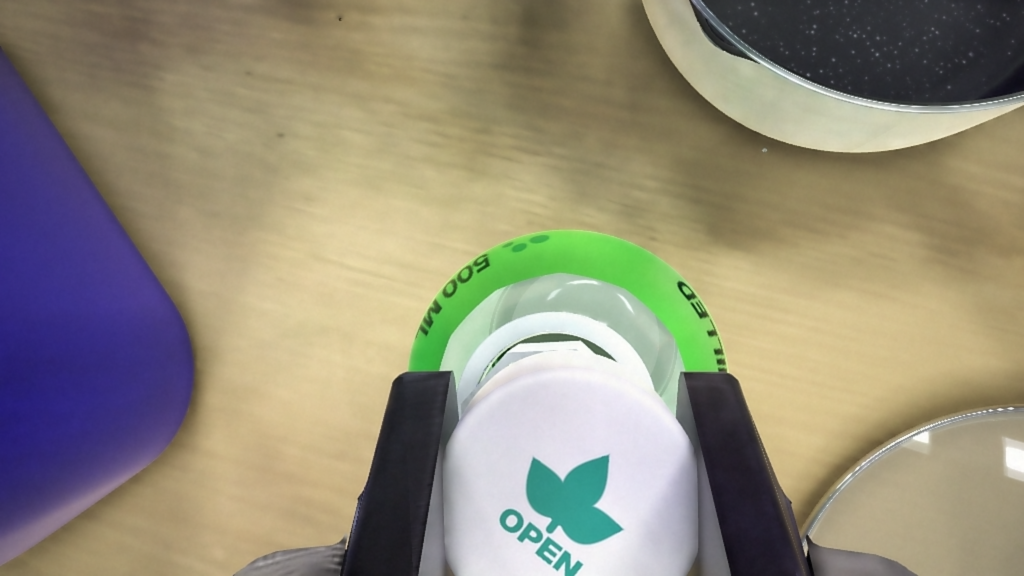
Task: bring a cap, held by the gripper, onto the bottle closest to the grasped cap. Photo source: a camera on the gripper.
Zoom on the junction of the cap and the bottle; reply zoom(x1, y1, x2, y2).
zoom(370, 196, 750, 576)
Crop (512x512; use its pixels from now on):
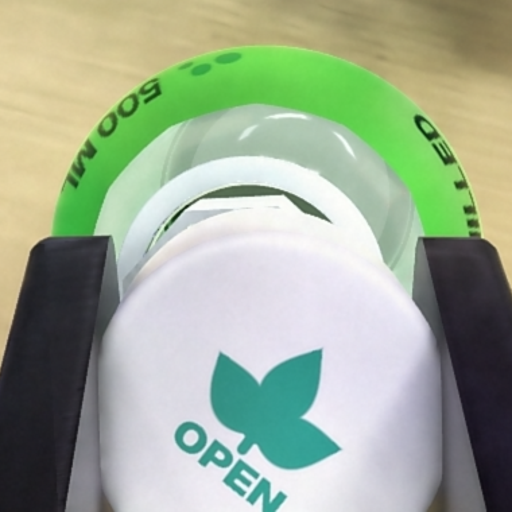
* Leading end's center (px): (264, 360)
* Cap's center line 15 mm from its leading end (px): (266, 397)
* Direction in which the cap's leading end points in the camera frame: [0.05, 0.00, 1.00]

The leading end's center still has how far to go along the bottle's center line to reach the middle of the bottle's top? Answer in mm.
Unclear when looking along the axis: about 0 to 12 mm. A look from the side would settle it.
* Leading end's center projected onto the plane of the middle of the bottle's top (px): (265, 353)

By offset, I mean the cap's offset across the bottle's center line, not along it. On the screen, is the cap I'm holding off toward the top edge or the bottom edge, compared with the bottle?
bottom

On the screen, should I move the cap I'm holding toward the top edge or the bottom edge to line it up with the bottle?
top

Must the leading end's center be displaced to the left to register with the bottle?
Yes

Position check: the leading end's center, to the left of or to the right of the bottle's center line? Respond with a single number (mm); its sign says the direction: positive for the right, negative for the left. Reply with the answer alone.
2.8

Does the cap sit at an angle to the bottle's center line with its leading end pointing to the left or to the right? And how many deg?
3° left

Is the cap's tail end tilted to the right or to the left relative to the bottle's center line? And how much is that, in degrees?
3° right
